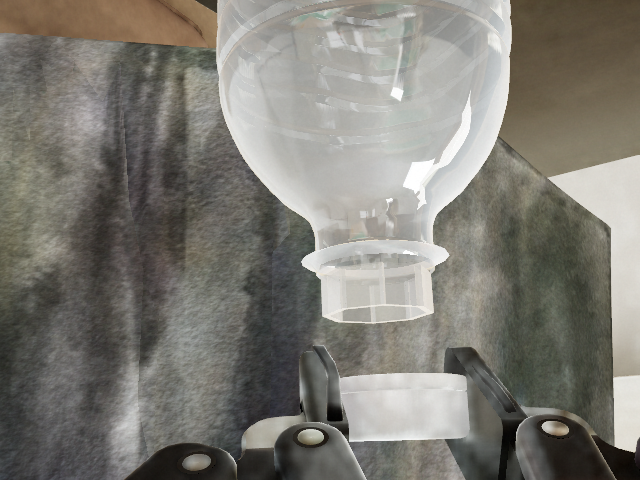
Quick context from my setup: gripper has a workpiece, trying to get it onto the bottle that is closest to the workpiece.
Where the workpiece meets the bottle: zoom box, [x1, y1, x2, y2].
[240, 200, 510, 470]
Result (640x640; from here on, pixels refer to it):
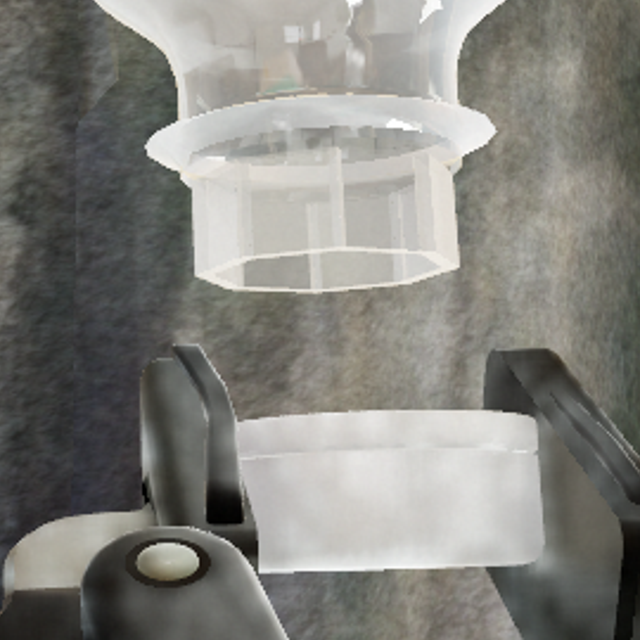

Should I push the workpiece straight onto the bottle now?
No. Shift the workpiece 2.9 mm left and 3.6 mm to the near side. Then guide it straight on.
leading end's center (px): (371, 425)
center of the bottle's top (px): (328, 271)
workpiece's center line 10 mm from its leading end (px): (377, 542)
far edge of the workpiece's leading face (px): (370, 437)
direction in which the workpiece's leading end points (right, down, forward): [-0.03, -0.96, 0.27]
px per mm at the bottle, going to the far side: 1.9
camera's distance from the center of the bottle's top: 15.7 cm
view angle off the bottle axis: 80.2 deg
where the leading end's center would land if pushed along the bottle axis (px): (361, 276)
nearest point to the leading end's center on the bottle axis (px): (337, 423)
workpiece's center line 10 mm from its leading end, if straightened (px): (378, 542)
